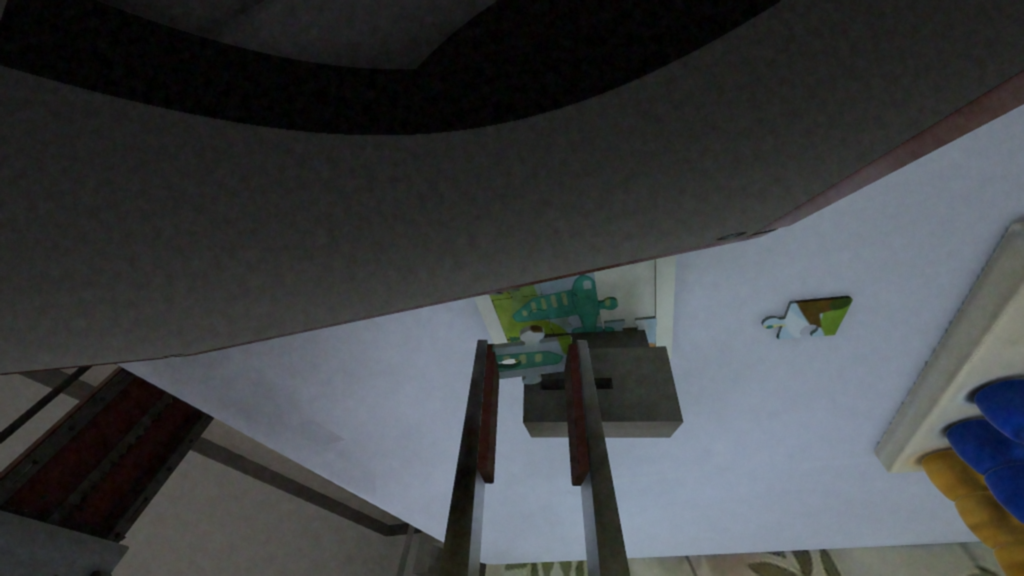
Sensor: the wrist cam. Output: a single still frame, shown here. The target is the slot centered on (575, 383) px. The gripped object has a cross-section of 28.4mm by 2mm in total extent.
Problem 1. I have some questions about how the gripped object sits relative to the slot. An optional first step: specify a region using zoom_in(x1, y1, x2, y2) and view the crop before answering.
zoom_in(400, 270, 650, 520)
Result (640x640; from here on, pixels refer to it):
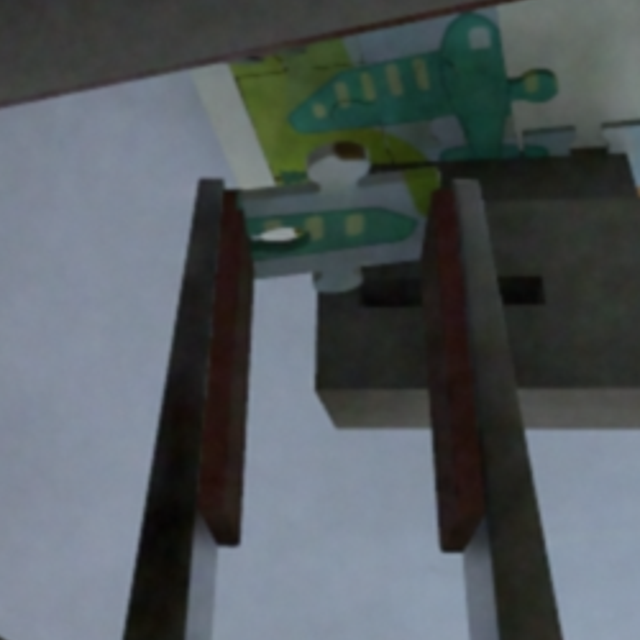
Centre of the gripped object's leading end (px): [337, 286]
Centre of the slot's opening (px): [449, 291]
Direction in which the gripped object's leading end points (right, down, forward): [0.04, 0.58, 0.81]
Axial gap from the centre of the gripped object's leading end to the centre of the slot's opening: 2 mm
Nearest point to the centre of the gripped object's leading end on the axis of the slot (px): [448, 287]
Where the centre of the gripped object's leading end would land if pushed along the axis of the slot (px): [338, 290]
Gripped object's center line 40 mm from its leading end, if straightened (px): [301, 184]
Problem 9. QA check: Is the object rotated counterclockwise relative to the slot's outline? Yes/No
Yes
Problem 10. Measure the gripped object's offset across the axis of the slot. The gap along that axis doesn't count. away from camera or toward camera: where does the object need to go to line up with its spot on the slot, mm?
toward camera, 4 mm
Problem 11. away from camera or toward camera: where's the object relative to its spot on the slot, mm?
away from camera, 4 mm
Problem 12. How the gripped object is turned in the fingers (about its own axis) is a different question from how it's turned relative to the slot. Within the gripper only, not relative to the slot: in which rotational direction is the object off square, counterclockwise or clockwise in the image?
Counterclockwise
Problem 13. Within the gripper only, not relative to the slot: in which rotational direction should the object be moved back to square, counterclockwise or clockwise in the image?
Clockwise
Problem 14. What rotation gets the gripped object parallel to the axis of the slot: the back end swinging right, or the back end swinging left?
Left
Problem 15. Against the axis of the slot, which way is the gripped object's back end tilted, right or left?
Right
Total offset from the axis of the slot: 19 mm
